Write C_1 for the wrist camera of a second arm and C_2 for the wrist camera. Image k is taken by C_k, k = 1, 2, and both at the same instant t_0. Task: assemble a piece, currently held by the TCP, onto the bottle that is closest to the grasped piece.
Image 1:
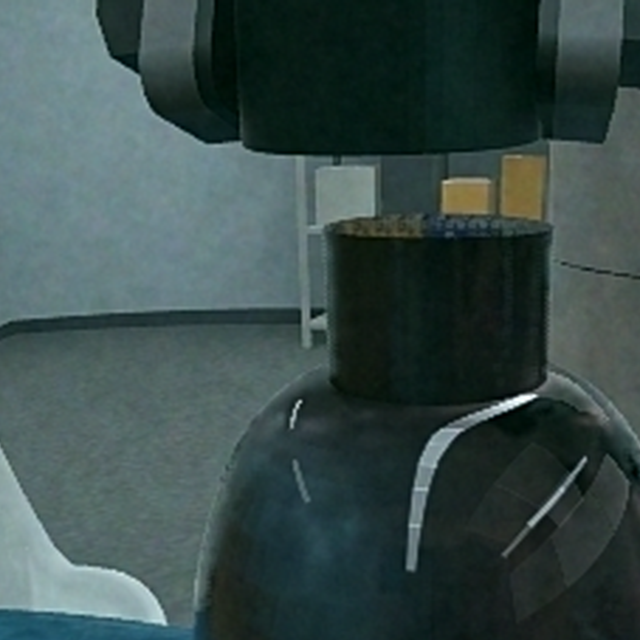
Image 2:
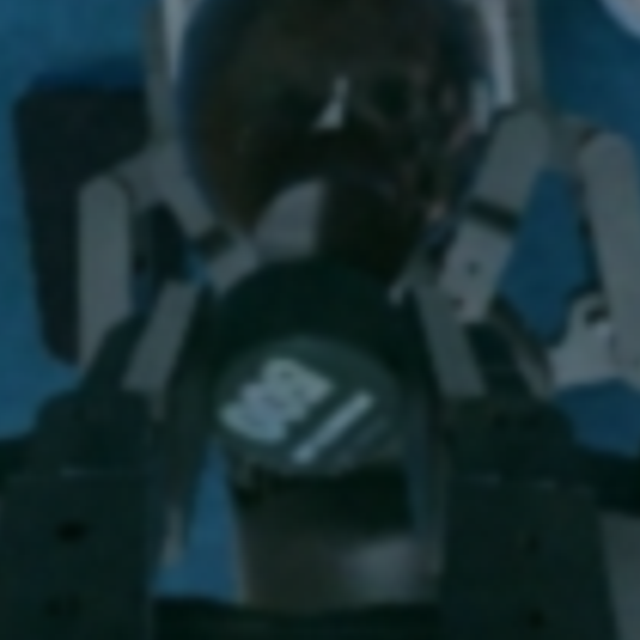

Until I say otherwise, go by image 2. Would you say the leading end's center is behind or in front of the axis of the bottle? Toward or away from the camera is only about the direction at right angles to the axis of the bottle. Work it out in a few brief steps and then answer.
Image 2: leading end at (307, 328), bottle at (332, 247)
Image 1: leading end at (391, 134), bottle at (438, 222)
Let g be the gap along the axis, d the offset away from image 2's camera, and s the offset to the right in image 2
s ≈ -3.4 mm
In image 2 it looks 12.0 mm out along the axis: 0.55 g + 0.84 d + 0.02 s = 12.0
In image 1 it looks 8.8 mm out along the axis: 1.0 g - 0.1 d - 0.01 s = 8.8
Solving: g = 9.6 mm, d = 8.1 mm
Final answer: Behind

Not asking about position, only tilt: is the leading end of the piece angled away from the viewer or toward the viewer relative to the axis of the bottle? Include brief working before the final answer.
If it were straight, the piece would be seen about 38° from end-on
It's seen about 45° from end-on
Its back end leans 45 - 38 = 7° away from the viewer, so its leading end points toward the viewer
Final answer: Toward

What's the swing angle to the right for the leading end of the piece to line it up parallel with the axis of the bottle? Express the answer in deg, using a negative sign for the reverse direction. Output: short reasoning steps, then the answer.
Leading end at (307, 328)
10 mm back along its center line: (306, 380)
If it were straight, that would be at (305, 373)
The difference has a component of 1.1 px to the right
At about 7.13 px/mm, that's 1.1 / 7.13 = 0.2 mm
Its back end leans asin(0.2 / 10) = 1° that way, so its leading end points to the left
Final answer: +1
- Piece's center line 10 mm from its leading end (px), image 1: (391, 34)
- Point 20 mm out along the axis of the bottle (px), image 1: (440, 37)
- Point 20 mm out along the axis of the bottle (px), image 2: (331, 329)
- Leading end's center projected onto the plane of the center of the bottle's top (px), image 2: (308, 290)
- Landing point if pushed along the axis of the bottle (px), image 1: (391, 230)

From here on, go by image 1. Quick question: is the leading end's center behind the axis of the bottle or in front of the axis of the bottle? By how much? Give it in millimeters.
7.5 mm in front

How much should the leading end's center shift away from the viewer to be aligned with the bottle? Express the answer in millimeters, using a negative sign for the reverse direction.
+7.5
